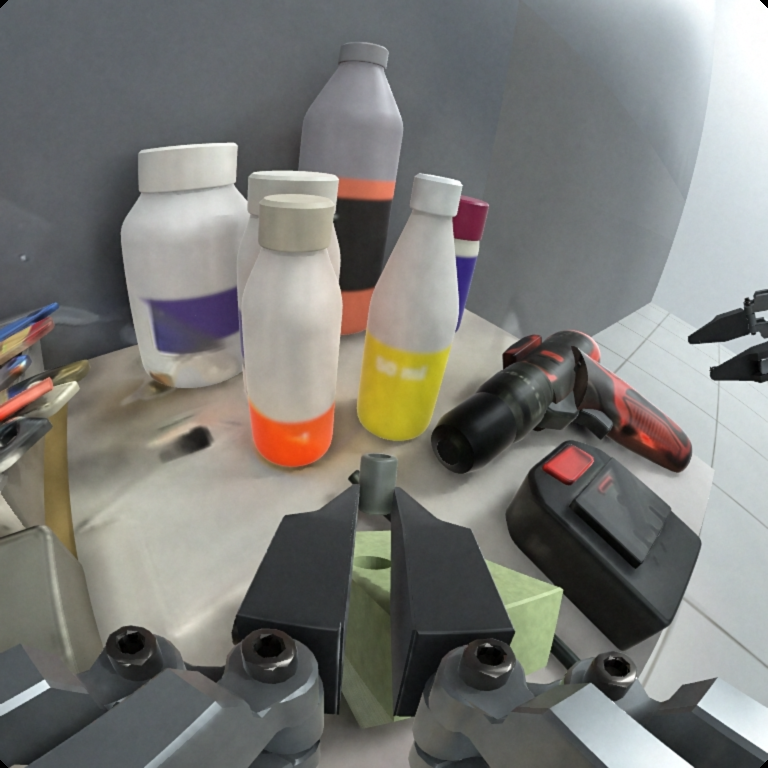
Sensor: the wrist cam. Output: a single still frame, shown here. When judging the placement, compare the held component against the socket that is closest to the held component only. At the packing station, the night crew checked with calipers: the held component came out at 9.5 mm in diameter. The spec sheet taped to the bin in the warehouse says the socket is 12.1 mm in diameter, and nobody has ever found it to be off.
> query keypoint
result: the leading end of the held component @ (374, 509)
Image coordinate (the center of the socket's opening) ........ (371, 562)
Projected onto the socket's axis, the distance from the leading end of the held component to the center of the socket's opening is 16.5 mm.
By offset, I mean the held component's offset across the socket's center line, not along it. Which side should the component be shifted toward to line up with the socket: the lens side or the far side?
the far side
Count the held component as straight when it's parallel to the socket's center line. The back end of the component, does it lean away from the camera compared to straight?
No
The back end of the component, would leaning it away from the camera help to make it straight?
Yes
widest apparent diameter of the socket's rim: 43 px
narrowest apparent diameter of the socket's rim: 13 px
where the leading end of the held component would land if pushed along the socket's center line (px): (370, 568)
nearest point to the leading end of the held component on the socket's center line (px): (375, 506)
